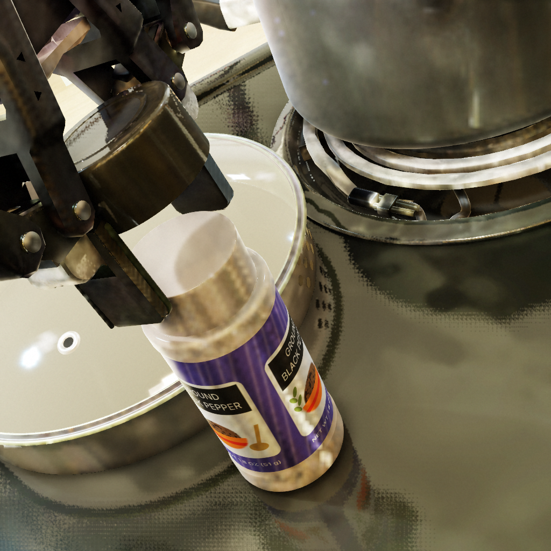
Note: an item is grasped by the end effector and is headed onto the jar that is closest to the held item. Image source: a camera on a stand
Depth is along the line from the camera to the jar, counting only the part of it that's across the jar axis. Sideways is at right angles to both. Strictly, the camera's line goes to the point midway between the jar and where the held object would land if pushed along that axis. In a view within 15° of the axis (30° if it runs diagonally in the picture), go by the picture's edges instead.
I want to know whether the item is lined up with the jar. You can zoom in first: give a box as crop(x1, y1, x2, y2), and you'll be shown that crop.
crop(40, 120, 290, 370)
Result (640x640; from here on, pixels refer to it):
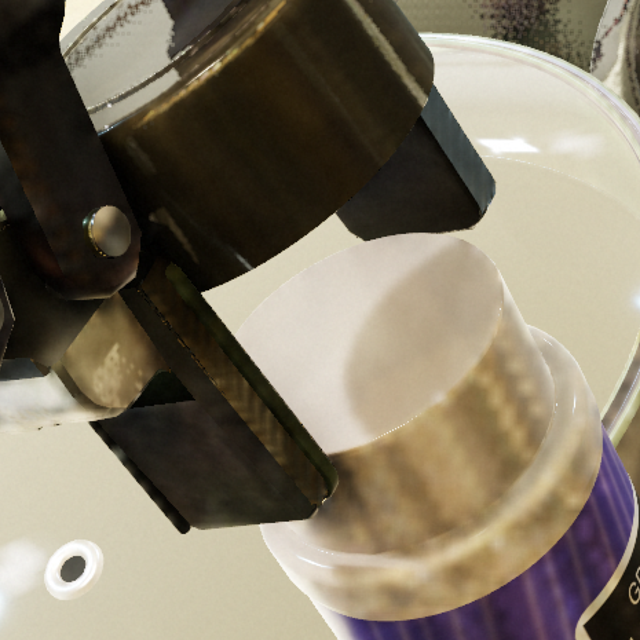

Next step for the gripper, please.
Swing the item's top 8° to the right and 9° nearer to the camera, pivoting on its leading end. Move the item 1.6 mm to the left and 2.0 mm nearer to the camera. Then slide it straight on.
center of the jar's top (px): (355, 338)
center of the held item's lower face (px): (272, 165)
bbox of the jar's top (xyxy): [213, 231, 502, 455]
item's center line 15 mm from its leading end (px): (190, 63)
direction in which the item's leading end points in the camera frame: [0.50, 0.68, 0.54]
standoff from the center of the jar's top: 25.2 mm
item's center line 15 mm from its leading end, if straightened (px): (211, 59)
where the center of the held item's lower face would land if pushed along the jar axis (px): (362, 323)
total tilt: 12°
